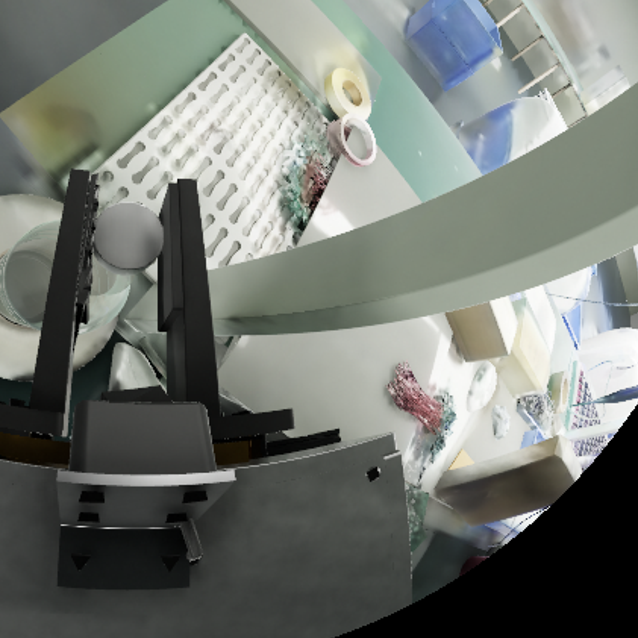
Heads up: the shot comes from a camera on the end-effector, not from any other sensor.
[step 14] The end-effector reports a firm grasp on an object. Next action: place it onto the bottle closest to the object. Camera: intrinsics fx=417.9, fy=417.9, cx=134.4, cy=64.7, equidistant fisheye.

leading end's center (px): (125, 243)
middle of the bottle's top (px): (108, 266)
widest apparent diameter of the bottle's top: 57 px
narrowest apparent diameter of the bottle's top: 54 px
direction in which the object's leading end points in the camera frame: [-0.11, 0.60, 0.79]
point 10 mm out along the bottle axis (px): (117, 264)
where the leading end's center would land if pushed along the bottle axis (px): (118, 246)
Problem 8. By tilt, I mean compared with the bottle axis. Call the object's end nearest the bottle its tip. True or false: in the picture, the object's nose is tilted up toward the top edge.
False
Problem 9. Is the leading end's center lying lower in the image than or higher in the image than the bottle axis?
higher
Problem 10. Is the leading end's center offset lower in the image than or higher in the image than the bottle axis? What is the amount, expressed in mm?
higher, 6 mm
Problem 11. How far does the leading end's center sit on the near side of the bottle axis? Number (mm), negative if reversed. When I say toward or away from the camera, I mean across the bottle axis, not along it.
-7
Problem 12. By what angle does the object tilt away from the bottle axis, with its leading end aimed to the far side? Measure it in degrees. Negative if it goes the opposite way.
14
